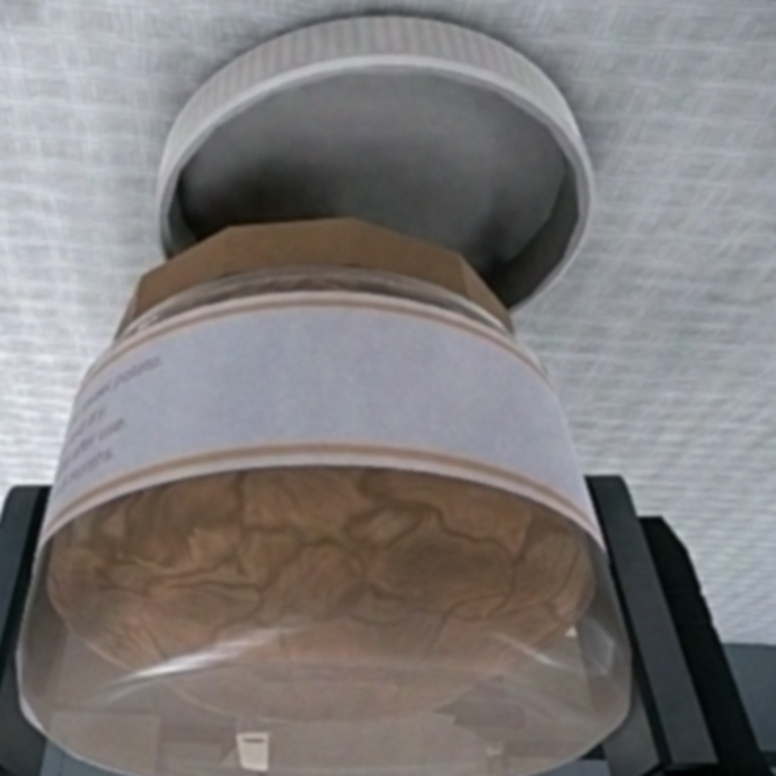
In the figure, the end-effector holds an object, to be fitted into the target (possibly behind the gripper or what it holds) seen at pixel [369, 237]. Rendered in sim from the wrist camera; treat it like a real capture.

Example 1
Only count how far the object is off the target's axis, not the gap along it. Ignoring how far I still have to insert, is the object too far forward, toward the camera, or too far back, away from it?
It's too far back.

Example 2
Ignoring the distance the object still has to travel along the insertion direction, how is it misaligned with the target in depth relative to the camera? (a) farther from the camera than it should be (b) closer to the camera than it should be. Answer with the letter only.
a

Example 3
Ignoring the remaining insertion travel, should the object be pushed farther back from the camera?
No.

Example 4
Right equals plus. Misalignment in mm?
-12 mm

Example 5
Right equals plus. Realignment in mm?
12 mm

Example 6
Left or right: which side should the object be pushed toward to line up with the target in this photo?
right

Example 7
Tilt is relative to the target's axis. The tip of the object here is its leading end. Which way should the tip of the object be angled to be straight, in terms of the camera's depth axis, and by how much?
Toward the camera, 3°
